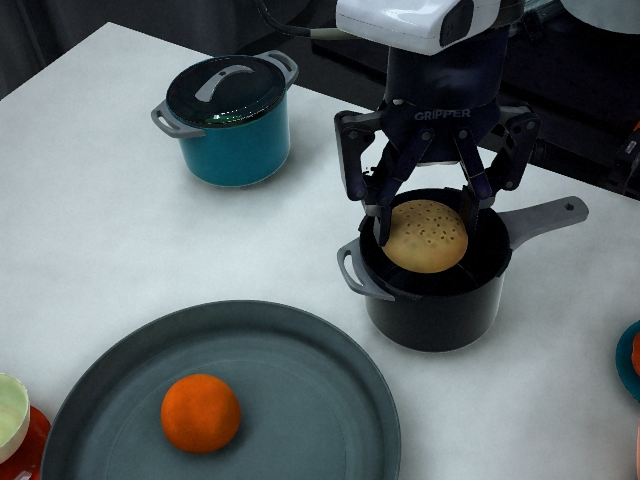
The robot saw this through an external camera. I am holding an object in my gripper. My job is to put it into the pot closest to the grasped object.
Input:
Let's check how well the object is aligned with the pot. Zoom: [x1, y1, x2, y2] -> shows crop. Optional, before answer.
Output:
[280, 70, 620, 410]
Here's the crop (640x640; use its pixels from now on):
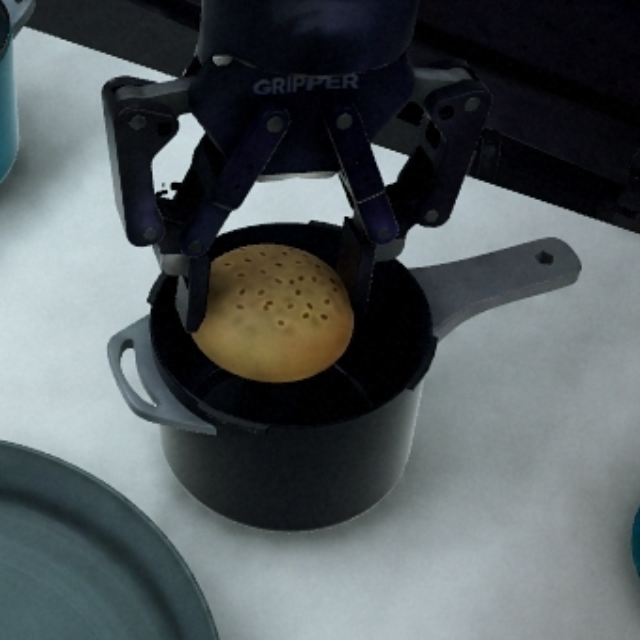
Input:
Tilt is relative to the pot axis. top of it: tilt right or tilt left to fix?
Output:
left
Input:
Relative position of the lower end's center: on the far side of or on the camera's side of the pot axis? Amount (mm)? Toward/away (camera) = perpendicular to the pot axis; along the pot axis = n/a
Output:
camera's side, 4.4 mm
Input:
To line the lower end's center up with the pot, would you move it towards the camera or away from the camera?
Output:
away
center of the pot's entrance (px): (289, 320)
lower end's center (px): (269, 320)
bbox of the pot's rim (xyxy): [153, 225, 428, 426]
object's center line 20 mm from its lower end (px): (275, 285)
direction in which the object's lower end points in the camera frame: [-0.03, 0.68, 0.73]
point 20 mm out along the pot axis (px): (291, 285)
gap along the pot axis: 4.0 mm
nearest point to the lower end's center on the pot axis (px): (290, 313)
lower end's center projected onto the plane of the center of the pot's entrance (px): (269, 327)
